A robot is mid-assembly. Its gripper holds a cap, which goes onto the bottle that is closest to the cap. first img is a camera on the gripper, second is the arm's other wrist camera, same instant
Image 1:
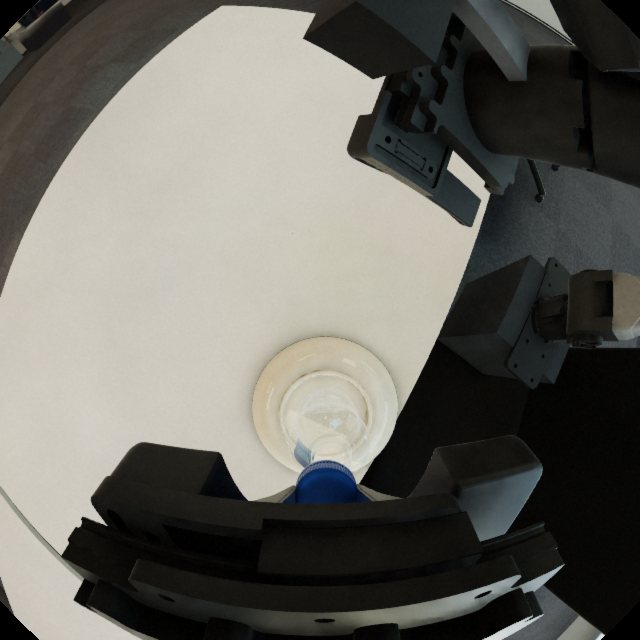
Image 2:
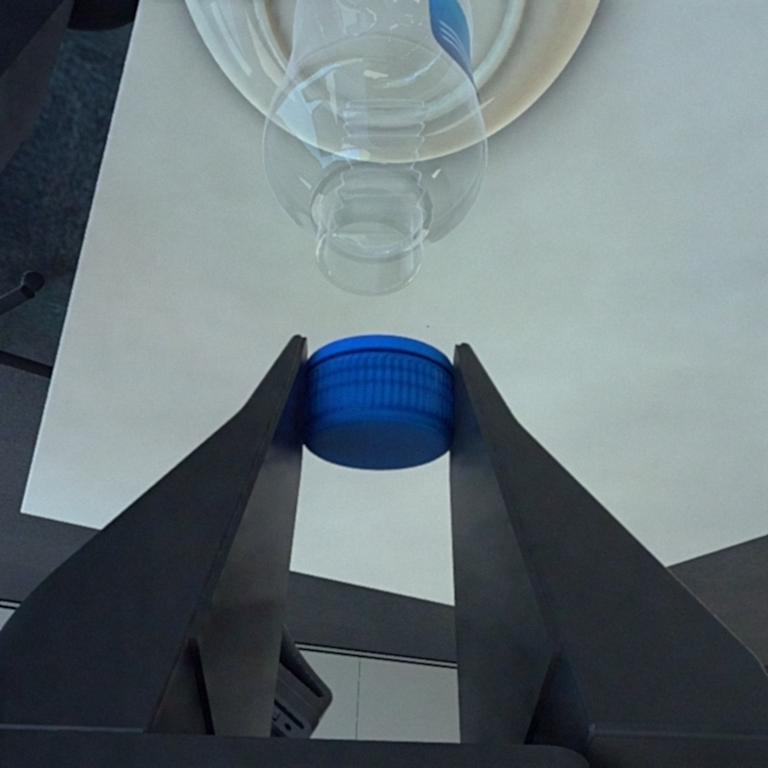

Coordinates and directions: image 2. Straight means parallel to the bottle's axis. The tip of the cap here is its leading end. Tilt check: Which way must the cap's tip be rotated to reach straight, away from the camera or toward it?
The tip must be rotated 8° away from the camera.
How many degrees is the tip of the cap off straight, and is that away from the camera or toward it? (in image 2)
8°, toward the camera
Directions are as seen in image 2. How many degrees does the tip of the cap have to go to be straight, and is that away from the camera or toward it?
8°, away from the camera
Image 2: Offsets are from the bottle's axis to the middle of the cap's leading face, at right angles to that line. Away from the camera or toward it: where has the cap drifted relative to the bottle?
Away from it
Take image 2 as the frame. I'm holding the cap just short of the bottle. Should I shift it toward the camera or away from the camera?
I should shift it toward the camera.
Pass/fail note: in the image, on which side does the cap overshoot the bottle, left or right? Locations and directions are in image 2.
Right
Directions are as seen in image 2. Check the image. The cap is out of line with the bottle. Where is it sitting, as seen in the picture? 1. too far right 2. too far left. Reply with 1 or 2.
1
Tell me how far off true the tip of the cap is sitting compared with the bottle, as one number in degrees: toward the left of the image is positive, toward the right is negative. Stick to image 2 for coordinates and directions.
2°
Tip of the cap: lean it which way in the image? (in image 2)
Right
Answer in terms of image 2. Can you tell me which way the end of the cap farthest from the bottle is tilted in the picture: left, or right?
Right
